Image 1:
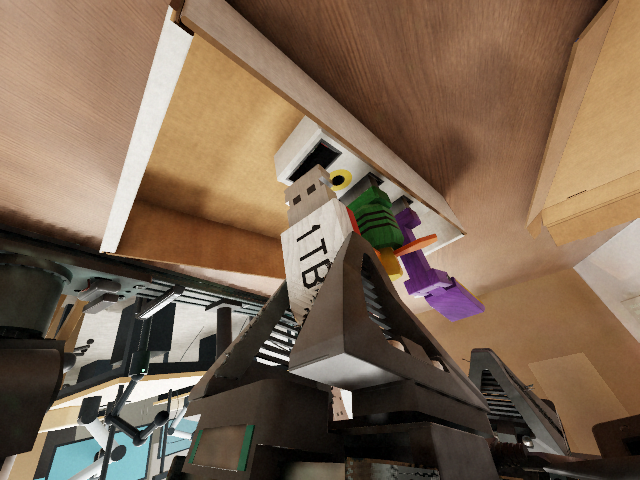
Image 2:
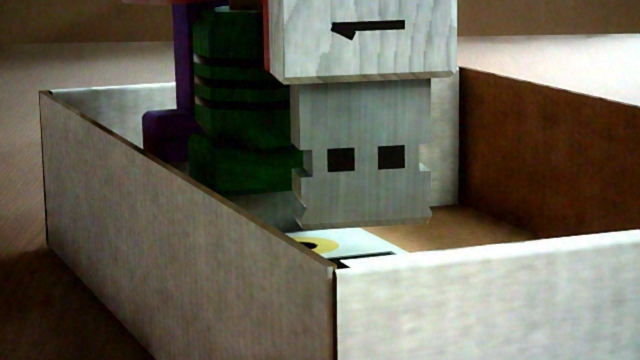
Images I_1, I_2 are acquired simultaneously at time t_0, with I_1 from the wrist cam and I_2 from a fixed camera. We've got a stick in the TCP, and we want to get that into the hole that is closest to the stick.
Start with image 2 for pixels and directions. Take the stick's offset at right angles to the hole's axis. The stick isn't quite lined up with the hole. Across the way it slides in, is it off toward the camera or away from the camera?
toward
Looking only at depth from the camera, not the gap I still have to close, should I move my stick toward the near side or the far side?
Toward the far side.
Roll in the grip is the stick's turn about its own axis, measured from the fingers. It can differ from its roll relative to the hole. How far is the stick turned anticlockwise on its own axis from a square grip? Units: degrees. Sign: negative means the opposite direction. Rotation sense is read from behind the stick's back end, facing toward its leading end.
-10
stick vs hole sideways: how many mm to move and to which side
7.7 mm, left
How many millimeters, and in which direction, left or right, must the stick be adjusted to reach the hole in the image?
7.7 mm, left
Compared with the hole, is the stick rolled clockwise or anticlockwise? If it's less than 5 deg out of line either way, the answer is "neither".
clockwise
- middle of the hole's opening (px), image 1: (313, 166)
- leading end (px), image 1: (305, 180)
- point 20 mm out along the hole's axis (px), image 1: (318, 185)
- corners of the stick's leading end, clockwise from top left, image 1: (283, 189), (318, 162), (328, 171), (295, 197)
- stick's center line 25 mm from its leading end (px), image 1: (311, 206)
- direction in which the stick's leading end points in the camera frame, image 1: [-0.19, -0.83, 0.52]
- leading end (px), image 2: (361, 222)
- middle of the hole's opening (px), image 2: (332, 267)
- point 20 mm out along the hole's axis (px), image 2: (331, 192)
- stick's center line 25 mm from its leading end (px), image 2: (360, 127)
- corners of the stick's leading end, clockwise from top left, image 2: (293, 221), (418, 214), (430, 224), (302, 232)
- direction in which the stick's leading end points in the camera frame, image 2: [0.02, 0.98, 0.19]
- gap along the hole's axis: 12.3 mm
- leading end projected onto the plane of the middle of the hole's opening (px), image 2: (362, 269)
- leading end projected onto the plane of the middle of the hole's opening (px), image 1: (303, 169)
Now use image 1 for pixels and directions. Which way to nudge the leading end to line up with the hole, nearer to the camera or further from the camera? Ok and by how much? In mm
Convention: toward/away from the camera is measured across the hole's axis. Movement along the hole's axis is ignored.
0.2 mm nearer
